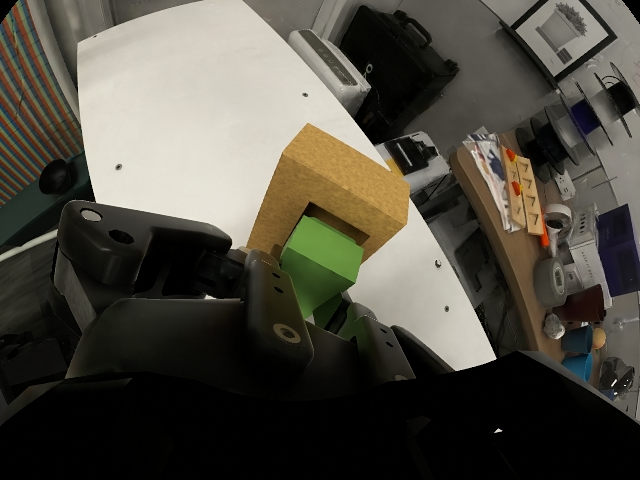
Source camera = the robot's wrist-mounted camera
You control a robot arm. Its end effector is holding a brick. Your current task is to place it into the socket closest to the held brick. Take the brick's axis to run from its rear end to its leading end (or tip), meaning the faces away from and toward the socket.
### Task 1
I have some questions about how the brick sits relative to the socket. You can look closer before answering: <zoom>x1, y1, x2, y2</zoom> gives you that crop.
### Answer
<zoom>240, 150, 420, 330</zoom>
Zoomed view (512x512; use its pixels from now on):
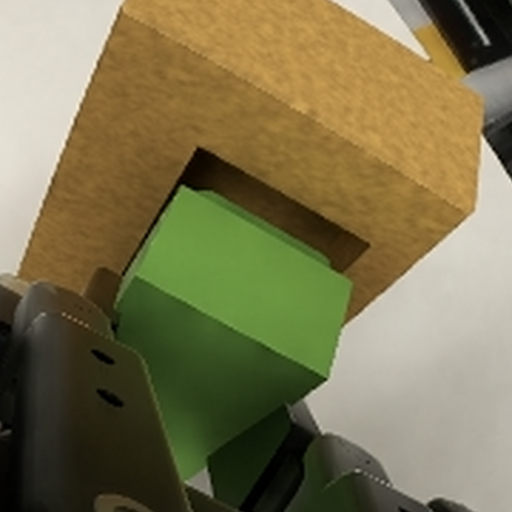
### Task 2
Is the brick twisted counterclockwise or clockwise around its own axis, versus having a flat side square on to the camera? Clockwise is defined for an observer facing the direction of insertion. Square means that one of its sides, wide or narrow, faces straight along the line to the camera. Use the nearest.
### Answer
Clockwise
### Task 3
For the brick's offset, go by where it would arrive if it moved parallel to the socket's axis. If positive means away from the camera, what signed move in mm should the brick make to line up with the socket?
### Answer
-2 mm
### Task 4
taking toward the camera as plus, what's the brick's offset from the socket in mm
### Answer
-2 mm
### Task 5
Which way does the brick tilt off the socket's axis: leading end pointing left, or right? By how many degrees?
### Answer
0.0°
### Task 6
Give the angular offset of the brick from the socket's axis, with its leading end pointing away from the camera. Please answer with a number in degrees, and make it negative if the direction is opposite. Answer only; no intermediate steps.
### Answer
-0.5
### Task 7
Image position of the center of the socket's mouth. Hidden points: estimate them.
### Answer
[209, 292]
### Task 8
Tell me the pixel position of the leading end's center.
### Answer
[202, 303]
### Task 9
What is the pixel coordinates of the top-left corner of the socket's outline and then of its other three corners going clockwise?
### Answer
[198, 145], [372, 244], [217, 392], [91, 326]
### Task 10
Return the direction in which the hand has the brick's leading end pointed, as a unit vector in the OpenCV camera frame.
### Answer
[0.29, -0.72, 0.63]
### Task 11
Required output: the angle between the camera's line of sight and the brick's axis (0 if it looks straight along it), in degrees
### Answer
55.0°
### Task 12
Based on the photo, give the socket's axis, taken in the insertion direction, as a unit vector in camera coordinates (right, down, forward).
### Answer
[0.29, -0.71, 0.64]
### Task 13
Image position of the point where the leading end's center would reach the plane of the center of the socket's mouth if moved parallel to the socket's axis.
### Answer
[205, 296]
